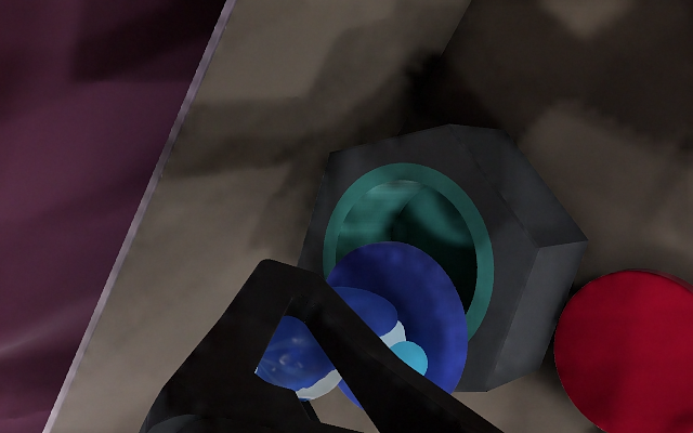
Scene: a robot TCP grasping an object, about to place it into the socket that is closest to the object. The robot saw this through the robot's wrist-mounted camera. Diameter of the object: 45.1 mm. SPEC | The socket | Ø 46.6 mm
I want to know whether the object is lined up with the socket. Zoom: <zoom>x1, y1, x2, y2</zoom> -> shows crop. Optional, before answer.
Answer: <zoom>200, 53, 580, 433</zoom>
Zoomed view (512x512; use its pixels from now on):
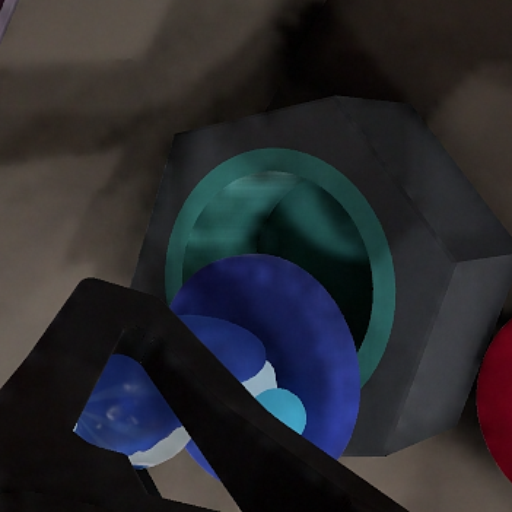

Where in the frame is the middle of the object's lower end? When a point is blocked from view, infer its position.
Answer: (263, 370)

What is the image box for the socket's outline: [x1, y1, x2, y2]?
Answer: [182, 171, 373, 398]

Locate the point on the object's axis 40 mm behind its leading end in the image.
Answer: (111, 406)

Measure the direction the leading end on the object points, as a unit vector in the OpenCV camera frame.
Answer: [0.67, -0.05, 0.74]

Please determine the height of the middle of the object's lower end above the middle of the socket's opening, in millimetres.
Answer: 13.8 mm

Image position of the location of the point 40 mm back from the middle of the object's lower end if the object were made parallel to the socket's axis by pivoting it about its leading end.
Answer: (126, 404)

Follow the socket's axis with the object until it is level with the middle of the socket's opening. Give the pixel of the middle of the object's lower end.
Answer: (301, 361)

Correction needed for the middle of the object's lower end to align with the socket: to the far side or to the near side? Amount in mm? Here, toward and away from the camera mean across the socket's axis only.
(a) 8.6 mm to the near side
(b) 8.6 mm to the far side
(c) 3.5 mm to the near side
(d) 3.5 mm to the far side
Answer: d

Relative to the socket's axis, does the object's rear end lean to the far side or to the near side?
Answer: far side

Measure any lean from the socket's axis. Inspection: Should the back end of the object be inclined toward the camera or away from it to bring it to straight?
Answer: The back end should be inclined 5° toward the camera.
